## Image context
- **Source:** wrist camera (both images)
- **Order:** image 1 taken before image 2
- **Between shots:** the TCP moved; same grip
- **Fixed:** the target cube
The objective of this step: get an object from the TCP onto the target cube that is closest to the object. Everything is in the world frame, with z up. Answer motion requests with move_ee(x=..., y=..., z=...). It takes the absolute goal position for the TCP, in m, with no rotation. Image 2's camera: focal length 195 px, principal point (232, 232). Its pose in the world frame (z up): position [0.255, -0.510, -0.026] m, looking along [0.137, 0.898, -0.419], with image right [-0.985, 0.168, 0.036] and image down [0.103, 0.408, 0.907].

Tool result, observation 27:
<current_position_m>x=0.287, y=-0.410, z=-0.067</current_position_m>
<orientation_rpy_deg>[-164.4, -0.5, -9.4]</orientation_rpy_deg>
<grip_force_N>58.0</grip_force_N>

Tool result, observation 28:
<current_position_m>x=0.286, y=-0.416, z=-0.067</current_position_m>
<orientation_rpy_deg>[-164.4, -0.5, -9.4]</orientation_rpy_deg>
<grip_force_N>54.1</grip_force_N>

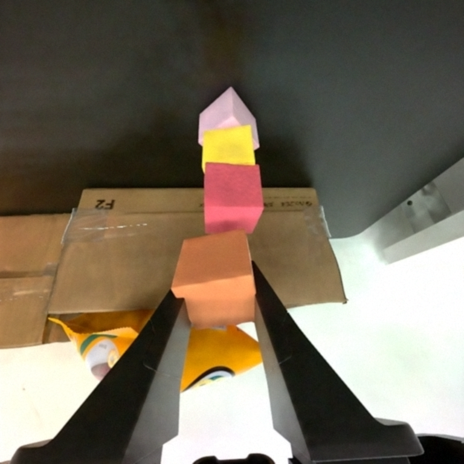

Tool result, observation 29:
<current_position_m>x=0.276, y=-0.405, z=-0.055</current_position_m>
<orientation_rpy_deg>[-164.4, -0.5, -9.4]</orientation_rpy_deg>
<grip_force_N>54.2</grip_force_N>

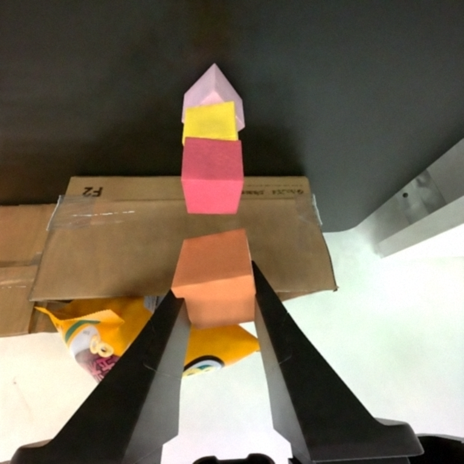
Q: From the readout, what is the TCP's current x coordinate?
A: 0.276 m
